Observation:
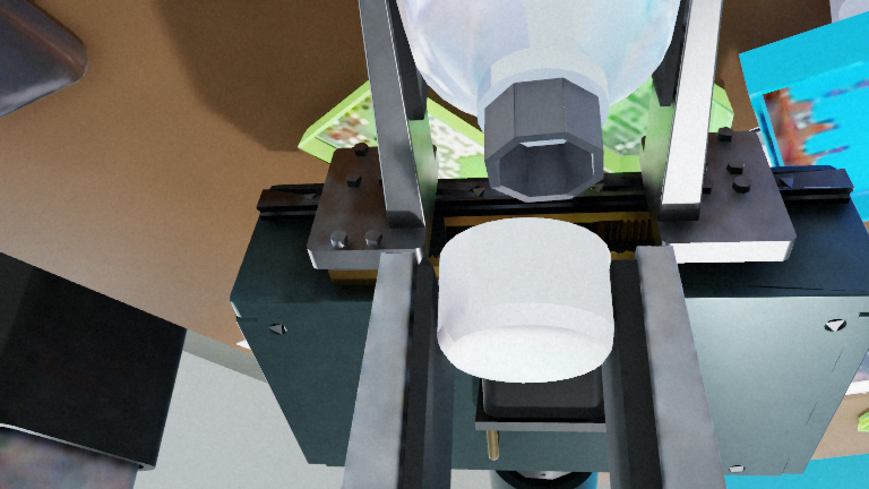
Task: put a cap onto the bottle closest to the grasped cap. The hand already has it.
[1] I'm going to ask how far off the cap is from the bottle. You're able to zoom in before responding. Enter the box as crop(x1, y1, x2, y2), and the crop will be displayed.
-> crop(330, 40, 700, 410)
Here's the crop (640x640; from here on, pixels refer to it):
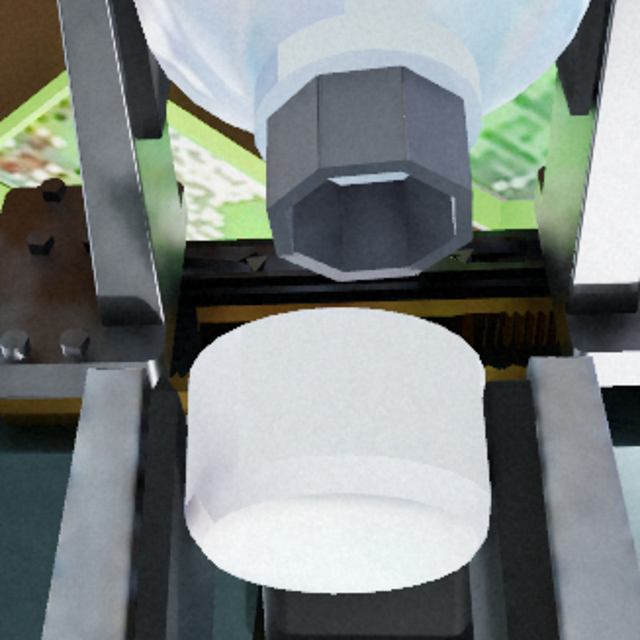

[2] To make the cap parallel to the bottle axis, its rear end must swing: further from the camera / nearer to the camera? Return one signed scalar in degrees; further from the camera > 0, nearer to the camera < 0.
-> 1

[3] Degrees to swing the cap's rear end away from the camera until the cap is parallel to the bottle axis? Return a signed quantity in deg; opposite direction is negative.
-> 1

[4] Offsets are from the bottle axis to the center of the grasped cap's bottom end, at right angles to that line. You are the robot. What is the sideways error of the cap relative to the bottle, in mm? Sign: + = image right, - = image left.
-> -3.1 mm

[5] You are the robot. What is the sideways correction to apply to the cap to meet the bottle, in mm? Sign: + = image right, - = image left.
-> +3.1 mm

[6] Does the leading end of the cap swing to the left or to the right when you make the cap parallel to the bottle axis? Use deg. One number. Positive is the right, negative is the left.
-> 0

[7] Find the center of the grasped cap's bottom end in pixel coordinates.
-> [334, 385]

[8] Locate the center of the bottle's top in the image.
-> [370, 224]

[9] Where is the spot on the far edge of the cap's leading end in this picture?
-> [338, 448]

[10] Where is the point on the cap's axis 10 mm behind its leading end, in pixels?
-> [338, 508]

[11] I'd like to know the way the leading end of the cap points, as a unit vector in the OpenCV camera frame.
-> [0.04, -0.87, 0.50]

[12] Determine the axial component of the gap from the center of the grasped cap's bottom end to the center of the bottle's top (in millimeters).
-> 14.3

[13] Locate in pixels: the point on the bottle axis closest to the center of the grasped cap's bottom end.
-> [376, 381]

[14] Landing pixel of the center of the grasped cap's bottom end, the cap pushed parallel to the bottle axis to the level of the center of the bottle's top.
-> [331, 229]
